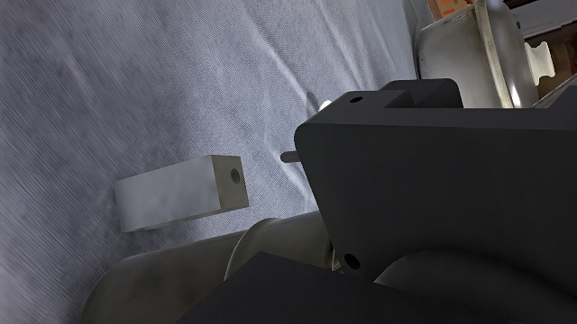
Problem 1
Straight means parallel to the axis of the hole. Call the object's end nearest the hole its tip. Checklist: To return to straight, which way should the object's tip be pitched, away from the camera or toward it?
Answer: The tip should be pitched 8.9° toward the camera.

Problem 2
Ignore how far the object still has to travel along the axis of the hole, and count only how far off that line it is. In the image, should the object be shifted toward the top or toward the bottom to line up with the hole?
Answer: Toward the bottom

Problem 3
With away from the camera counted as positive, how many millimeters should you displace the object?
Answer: -3.4 mm
